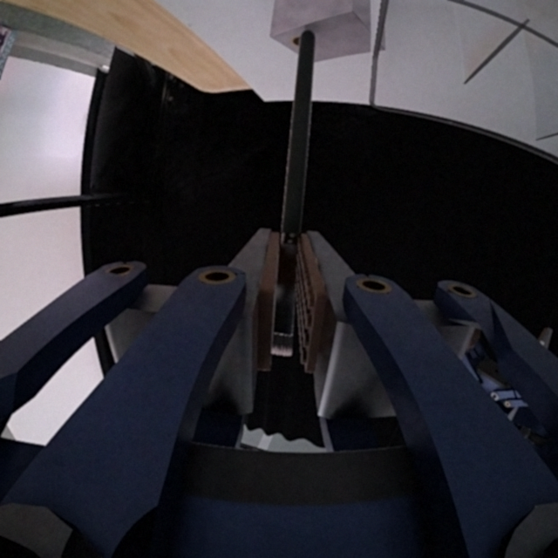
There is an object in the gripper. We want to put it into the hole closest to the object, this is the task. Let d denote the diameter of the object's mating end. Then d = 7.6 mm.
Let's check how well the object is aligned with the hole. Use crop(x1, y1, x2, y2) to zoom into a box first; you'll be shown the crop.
crop(280, 0, 380, 100)
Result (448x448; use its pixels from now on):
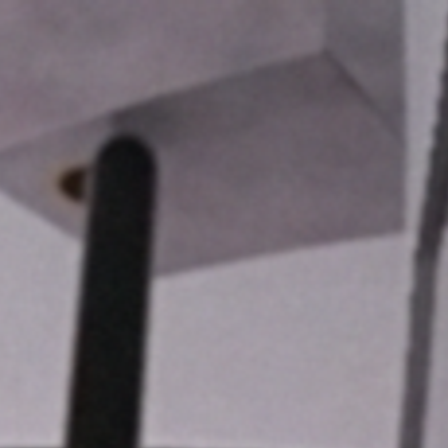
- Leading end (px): (127, 136)
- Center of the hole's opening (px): (101, 187)
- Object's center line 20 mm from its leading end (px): (117, 262)
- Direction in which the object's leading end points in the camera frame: [0.09, -0.99, -0.12]
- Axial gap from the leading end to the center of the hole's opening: 0.0015 m
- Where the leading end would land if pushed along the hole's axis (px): (127, 127)
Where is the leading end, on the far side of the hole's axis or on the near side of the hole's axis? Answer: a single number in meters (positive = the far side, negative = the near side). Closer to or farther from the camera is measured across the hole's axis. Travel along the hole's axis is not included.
-0.0139
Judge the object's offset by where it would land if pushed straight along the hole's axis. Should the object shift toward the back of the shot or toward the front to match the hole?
Toward the back
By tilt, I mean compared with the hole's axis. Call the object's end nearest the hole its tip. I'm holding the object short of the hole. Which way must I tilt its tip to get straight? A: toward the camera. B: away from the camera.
A
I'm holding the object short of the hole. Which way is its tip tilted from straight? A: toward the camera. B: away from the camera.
B
